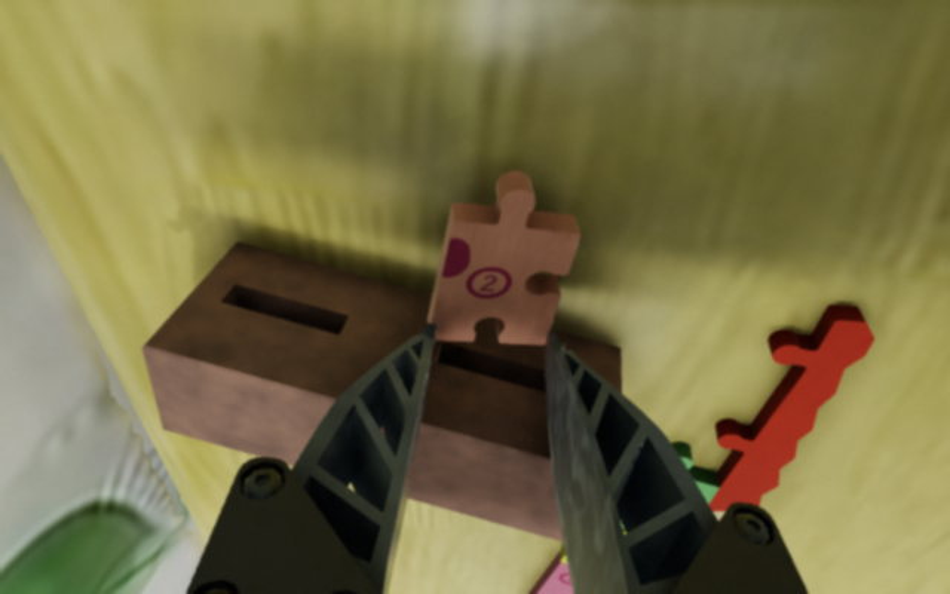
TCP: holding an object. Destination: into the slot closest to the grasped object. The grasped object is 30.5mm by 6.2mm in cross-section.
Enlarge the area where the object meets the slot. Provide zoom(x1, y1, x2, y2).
zoom(310, 80, 720, 490)
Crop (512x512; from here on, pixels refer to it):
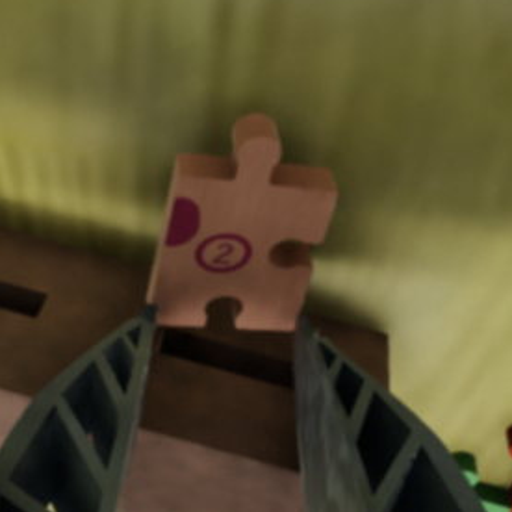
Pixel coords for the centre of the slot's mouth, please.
[233, 359]
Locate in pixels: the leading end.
[219, 316]
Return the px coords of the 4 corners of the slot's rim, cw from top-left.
[164, 326], [307, 366], [305, 393], [156, 351]
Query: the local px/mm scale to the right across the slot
4.8
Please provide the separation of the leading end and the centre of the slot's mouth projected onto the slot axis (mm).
8.6 mm
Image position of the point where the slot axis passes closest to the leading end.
[242, 331]
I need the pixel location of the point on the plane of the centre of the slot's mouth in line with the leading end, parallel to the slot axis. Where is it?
[211, 344]
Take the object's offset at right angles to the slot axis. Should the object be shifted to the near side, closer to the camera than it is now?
Yes
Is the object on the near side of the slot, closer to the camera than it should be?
No
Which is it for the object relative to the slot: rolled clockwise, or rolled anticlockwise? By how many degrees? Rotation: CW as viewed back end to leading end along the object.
anticlockwise, 17°
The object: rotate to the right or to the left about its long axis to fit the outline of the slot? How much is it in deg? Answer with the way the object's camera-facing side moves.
left, 17°
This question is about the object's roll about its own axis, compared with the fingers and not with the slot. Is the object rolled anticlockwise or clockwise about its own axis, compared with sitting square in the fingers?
anticlockwise
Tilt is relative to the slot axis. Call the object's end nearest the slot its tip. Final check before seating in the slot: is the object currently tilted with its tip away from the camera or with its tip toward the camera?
It is tilted with its tip 6° away from the camera.
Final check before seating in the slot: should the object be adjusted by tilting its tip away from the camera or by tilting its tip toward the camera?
It should be adjusted by tilting its tip 6° toward the camera.
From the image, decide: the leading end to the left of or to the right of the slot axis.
left
